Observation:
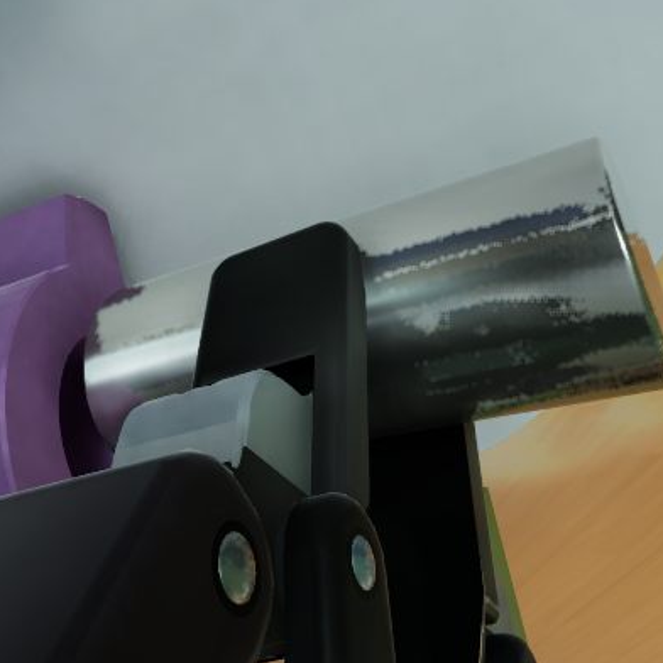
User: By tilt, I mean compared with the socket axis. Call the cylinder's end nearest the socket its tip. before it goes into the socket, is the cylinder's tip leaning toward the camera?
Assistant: no

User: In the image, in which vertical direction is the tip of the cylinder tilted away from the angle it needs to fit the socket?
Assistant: Up

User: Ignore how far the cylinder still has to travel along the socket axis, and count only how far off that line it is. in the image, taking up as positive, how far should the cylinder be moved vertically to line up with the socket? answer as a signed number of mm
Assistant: -6.7 mm

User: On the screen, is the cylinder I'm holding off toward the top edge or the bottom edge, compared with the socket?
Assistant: top
